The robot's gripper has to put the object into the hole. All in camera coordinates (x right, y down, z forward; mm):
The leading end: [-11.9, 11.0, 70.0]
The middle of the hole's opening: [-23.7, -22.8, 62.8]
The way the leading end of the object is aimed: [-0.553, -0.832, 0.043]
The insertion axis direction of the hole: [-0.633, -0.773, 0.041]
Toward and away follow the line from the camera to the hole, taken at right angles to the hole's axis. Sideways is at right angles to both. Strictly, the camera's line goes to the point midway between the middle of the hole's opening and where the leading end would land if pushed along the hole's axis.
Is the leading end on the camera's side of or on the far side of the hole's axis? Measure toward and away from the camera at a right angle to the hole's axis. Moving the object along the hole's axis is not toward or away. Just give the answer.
far side

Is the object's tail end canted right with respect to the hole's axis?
no

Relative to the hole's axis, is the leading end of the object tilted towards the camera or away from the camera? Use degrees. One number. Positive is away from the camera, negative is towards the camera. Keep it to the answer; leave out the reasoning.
-1

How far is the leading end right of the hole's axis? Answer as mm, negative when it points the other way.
-10.9
